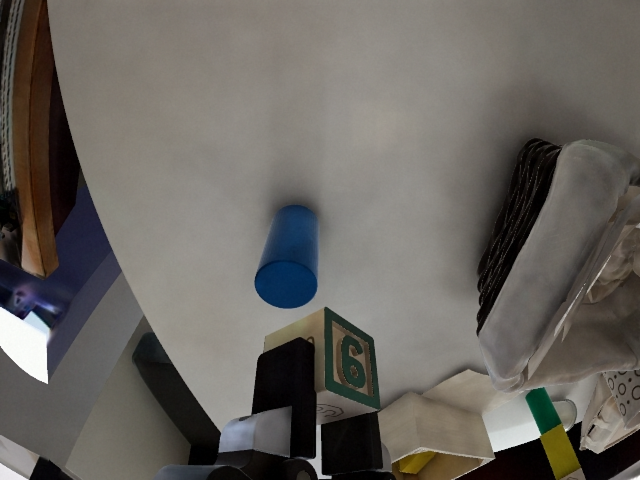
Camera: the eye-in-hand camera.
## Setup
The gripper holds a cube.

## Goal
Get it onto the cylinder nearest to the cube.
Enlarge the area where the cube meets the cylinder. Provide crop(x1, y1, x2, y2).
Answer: crop(180, 210, 410, 440)
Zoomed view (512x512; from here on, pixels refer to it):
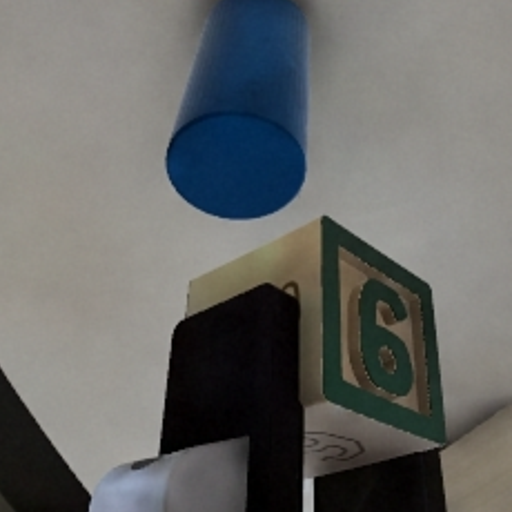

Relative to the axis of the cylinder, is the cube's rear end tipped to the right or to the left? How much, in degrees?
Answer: 1° right

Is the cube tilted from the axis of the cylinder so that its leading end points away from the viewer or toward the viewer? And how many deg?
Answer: 12° toward
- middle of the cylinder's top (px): (235,171)
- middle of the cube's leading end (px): (311,283)
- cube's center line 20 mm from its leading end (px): (311,388)
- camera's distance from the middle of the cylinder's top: 14.9 cm
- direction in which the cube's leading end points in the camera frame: [0.00, -0.67, 0.74]
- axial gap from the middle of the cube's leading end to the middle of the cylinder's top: 29.5 mm
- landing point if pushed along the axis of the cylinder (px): (312,178)
